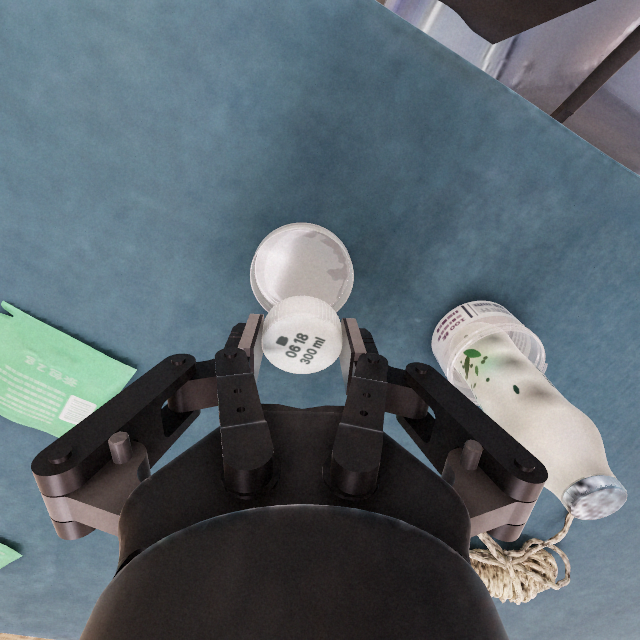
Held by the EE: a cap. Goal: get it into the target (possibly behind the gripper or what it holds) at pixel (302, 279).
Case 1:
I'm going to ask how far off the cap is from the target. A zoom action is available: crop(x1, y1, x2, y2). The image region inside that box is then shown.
crop(160, 170, 420, 430)
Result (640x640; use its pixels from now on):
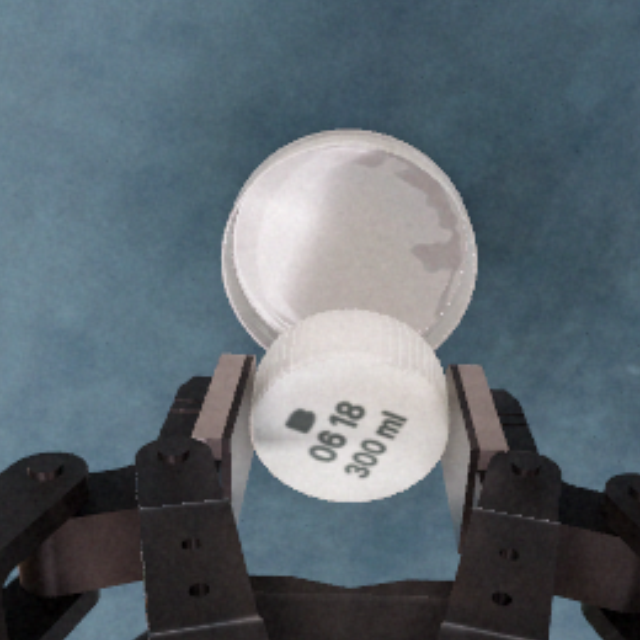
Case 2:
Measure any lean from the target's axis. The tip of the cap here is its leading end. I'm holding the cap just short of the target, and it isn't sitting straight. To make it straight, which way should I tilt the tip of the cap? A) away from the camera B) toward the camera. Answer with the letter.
A
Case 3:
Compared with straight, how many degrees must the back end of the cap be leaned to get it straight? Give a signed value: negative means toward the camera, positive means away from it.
-9°
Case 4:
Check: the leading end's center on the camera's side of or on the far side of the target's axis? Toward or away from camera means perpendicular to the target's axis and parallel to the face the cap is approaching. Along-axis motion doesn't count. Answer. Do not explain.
far side
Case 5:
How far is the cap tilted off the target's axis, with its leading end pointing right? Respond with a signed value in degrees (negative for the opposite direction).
1
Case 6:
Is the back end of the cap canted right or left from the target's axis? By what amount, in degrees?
left, 1°
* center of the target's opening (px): (349, 269)
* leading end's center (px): (351, 382)
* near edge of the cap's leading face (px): (352, 307)
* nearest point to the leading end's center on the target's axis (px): (348, 318)
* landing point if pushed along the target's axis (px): (351, 328)
